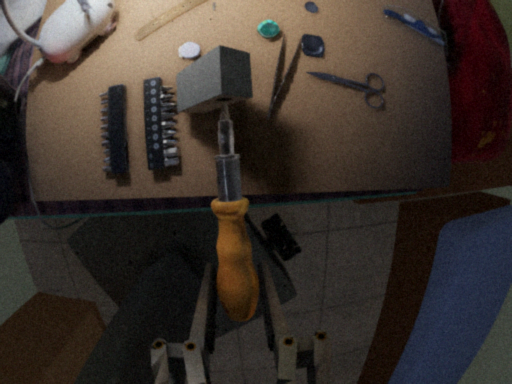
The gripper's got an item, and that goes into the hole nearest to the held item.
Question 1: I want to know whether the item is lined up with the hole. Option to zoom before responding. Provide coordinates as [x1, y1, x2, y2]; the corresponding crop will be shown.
[180, 70, 280, 170]
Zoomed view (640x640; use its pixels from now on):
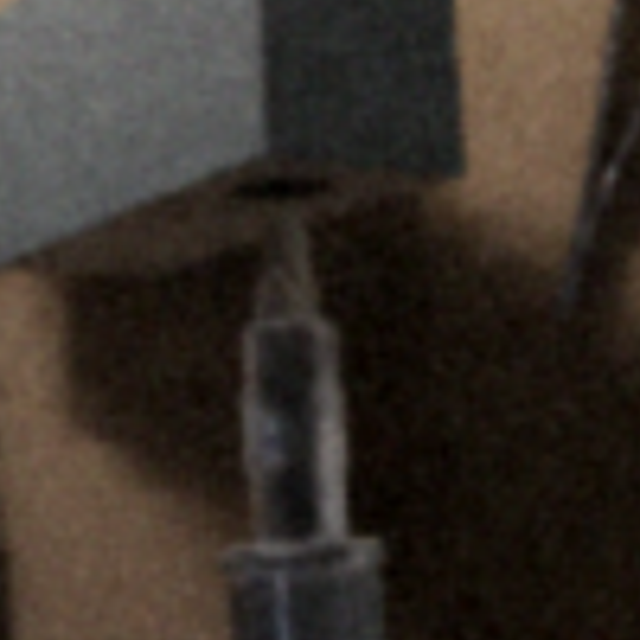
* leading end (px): (282, 200)
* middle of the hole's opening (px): (281, 189)
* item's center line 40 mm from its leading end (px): (302, 558)
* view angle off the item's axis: 79.4°
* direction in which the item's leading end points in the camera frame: [-0.05, -0.98, -0.20]
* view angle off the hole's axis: 77.8°
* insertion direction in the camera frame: [-0.07, -0.98, -0.19]
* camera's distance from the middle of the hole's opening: 17.3 cm
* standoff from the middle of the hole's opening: 1.8 mm
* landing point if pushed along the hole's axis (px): (281, 185)
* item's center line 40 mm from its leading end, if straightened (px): (307, 558)
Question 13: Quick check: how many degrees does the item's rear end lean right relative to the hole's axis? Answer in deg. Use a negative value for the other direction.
-0.7
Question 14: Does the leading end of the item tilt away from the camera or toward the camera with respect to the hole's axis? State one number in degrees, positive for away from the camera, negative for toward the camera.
-1.2
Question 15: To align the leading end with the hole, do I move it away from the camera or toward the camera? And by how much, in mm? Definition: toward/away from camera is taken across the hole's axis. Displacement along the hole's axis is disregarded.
Hard to tell from this view: probably between 8.0 mm toward and 7.0 mm away. I'd look again from closer, or from another side.
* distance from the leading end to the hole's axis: 2.5 mm
